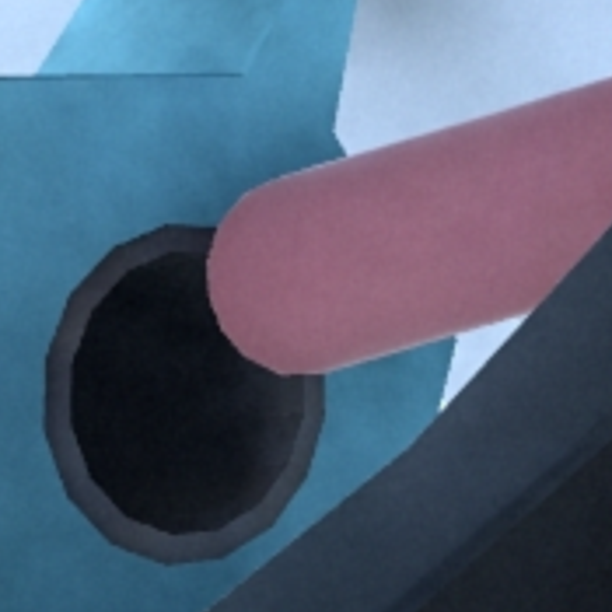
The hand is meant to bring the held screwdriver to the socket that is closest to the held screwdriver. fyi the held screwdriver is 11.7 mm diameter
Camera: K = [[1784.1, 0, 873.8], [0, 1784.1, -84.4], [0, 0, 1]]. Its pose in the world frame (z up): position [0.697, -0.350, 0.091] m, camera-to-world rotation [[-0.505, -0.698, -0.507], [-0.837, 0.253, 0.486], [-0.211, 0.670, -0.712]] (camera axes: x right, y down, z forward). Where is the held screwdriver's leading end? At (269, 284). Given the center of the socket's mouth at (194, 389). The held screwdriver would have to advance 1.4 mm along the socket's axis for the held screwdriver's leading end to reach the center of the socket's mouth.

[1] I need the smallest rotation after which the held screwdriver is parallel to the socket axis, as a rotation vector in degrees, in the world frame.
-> [-2, 0, -2]
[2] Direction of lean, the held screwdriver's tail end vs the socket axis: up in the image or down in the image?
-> Up
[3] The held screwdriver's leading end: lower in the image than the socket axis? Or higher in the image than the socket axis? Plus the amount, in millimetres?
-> 5.1 mm higher
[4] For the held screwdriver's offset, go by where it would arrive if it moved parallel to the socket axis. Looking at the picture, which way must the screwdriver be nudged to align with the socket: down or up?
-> Down
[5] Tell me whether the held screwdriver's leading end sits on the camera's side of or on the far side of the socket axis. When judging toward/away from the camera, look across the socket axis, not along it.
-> Far side
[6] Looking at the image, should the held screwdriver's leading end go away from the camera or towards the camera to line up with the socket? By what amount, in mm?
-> 5.2 mm towards
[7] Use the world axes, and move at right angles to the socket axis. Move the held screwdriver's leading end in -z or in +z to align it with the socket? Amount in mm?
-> 7.2 mm +z
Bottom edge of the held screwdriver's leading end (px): (286, 376)
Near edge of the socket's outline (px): (69, 418)
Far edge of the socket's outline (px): (303, 363)
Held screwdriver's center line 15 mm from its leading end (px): (446, 229)
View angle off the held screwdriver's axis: 40.2 deg
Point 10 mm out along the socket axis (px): (313, 366)
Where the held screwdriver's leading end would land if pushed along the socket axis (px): (254, 288)
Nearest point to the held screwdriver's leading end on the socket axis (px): (210, 386)
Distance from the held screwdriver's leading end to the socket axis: 7.2 mm
